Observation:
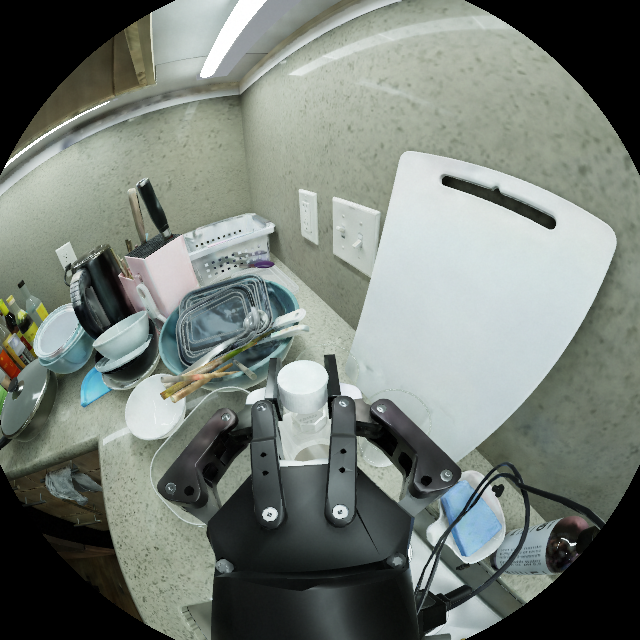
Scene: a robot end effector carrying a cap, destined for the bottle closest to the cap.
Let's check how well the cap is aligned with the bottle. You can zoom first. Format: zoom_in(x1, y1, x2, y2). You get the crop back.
zoom_in(240, 350, 340, 450)
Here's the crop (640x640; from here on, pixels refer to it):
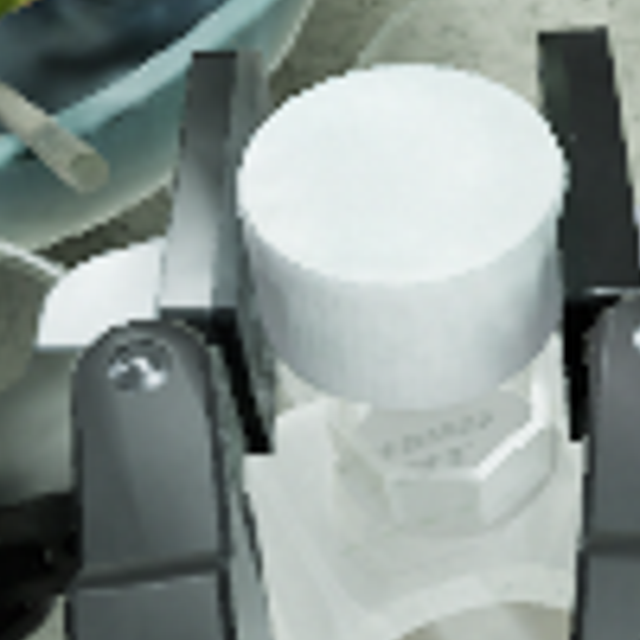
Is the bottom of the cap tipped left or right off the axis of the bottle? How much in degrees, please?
left, 2°
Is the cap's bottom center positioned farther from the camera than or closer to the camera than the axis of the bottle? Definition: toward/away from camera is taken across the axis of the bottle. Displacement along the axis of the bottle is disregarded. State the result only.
farther
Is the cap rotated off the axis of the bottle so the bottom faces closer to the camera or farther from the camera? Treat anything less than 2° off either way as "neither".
closer
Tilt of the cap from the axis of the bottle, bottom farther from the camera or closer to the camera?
closer
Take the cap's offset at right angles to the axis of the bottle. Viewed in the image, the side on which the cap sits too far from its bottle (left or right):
Left
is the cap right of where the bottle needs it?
no
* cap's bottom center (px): [411, 289]
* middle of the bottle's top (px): [437, 381]
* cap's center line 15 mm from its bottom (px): [400, 180]
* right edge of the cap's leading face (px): [565, 270]
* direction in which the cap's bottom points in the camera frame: [0.03, 0.87, 0.50]
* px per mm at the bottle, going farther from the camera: 8.2
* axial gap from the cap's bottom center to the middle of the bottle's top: 17 mm
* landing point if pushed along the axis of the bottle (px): [424, 369]
